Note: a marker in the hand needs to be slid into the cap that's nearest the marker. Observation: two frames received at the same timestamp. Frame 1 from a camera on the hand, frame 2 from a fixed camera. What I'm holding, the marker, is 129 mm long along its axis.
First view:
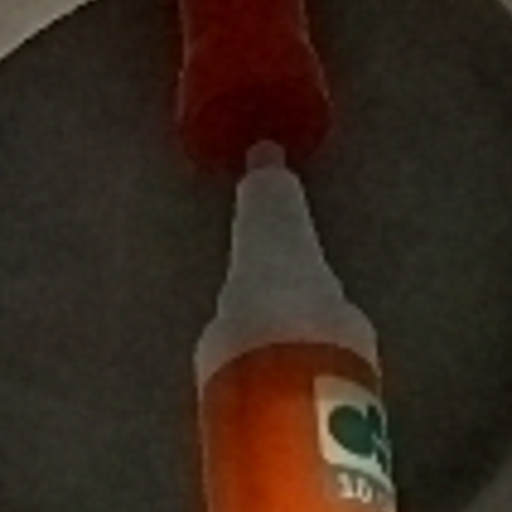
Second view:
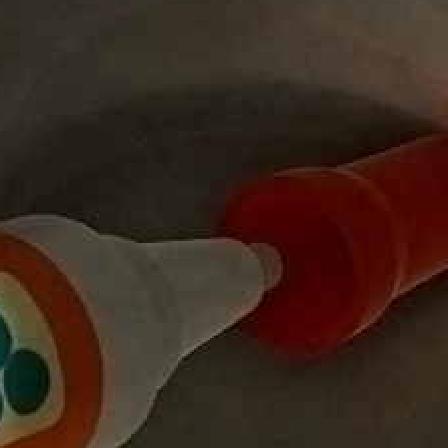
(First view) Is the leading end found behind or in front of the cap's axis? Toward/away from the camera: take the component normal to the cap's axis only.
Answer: In front
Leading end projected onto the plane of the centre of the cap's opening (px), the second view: [299, 249]

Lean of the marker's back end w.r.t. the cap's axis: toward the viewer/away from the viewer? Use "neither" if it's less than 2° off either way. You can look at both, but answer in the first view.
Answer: Toward

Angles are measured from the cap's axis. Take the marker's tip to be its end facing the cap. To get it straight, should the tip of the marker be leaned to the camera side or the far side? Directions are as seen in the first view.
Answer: Lean it 4° to the camera side.

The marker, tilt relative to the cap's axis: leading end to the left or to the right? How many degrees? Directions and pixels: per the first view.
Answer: 0°
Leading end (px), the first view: [264, 149]
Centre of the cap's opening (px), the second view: [288, 267]
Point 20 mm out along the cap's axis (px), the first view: [272, 292]
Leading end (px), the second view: [268, 263]
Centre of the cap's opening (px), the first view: [254, 127]
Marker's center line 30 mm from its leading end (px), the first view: [289, 394]
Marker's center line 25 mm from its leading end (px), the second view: [57, 337]
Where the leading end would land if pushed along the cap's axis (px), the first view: [260, 113]
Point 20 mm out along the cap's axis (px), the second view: [133, 339]

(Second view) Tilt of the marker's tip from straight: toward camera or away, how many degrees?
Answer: Away, 2°

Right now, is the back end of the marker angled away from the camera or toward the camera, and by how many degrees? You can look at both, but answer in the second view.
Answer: Toward the camera, 2 degrees
